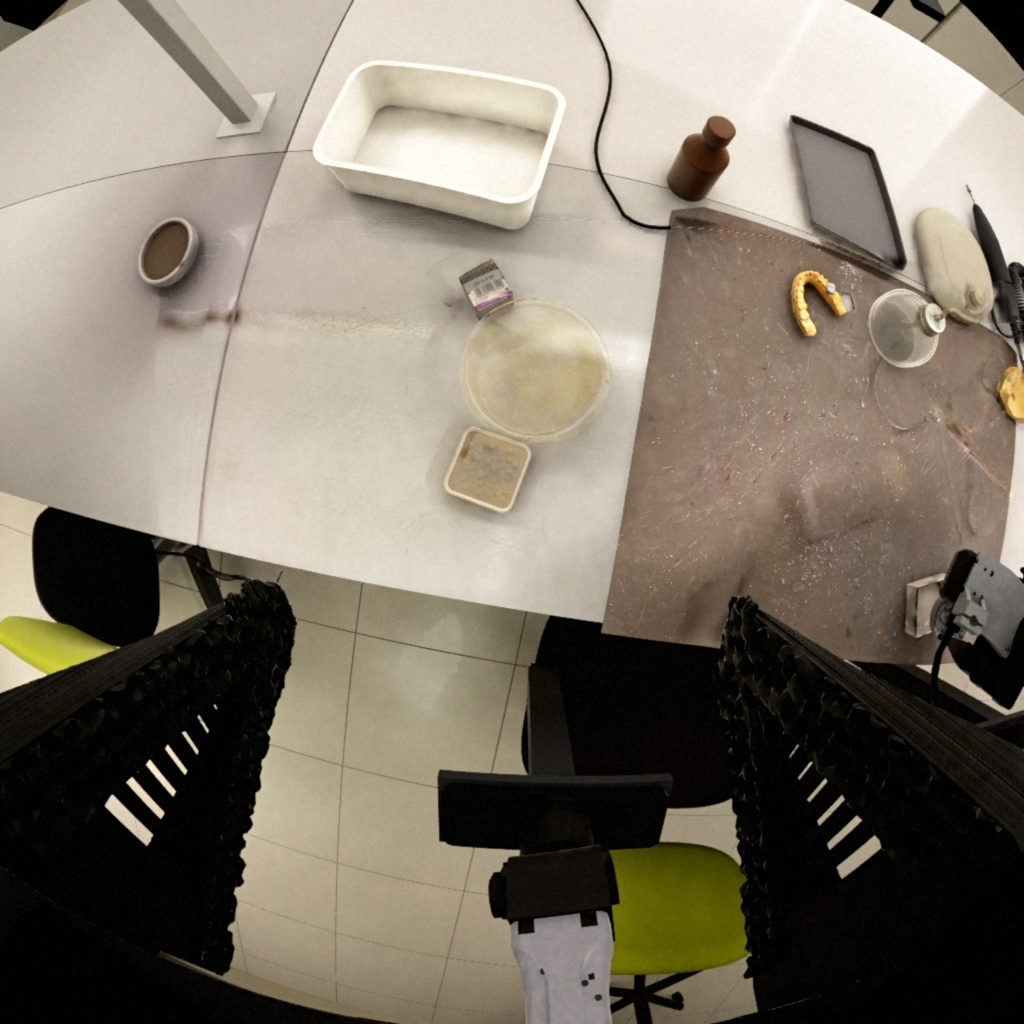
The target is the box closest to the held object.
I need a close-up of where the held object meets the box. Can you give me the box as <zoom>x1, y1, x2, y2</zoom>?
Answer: <zoom>850, 500, 980, 630</zoom>
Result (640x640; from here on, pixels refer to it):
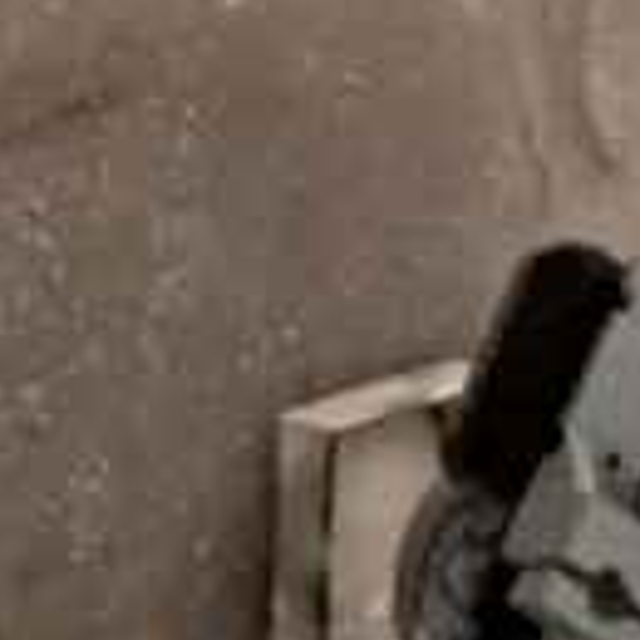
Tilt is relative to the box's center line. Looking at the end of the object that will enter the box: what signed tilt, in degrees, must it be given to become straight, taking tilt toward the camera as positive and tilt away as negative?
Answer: 13.4°
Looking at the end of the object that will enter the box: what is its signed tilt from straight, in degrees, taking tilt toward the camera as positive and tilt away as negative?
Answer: -13.4°
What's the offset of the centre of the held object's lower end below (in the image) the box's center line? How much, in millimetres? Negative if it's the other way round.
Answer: 3.8
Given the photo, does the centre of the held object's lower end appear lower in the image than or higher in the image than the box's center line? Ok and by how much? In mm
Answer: lower, 3.8 mm
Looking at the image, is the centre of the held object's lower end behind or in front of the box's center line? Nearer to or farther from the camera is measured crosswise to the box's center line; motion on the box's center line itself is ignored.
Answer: behind
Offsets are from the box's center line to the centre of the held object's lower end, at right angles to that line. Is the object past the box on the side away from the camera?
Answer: Yes
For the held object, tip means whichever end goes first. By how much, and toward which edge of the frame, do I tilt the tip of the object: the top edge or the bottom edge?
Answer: 3.6° toward the top edge
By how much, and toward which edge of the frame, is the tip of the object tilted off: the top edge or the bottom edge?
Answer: 3.6° toward the bottom edge
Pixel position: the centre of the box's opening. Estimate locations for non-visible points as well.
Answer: (417, 525)
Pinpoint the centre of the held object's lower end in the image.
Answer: (483, 572)
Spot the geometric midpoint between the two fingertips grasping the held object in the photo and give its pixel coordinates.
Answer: (504, 572)
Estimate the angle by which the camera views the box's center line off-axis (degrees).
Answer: 48.5 degrees
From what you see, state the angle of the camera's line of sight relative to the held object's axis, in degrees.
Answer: 37.0 degrees
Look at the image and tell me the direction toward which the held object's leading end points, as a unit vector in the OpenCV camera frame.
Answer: [0.22, 0.04, 0.97]
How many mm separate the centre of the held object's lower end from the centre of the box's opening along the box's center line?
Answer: 20.4 mm
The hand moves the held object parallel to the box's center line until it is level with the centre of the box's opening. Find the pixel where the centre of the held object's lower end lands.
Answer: (419, 546)
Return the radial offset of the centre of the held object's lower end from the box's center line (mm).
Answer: 4.7 mm
